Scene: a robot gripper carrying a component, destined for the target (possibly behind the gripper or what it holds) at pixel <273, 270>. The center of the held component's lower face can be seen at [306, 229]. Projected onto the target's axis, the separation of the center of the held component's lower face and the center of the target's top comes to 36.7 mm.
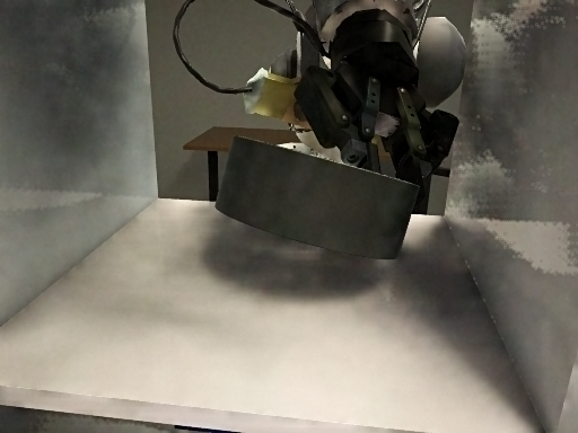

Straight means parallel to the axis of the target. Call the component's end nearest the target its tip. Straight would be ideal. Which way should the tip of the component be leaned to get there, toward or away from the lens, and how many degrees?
Away from the lens, 14°

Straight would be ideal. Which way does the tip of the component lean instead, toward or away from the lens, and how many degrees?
Toward the lens, 14°

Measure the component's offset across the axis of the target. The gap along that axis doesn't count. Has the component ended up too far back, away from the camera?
No

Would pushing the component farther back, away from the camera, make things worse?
No

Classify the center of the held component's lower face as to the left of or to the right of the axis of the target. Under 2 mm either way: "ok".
Right

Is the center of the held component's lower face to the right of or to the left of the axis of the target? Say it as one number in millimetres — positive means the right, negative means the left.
22.4

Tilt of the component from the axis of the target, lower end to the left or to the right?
Left

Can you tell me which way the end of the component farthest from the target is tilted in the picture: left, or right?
Right
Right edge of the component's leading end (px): [396, 254]
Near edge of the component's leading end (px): [316, 246]
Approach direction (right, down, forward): [-0.02, 0.94, 0.34]
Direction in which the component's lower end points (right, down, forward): [-0.26, 0.96, 0.10]
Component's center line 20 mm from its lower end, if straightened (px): [307, 202]
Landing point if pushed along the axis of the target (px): [304, 277]
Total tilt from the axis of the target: 20°
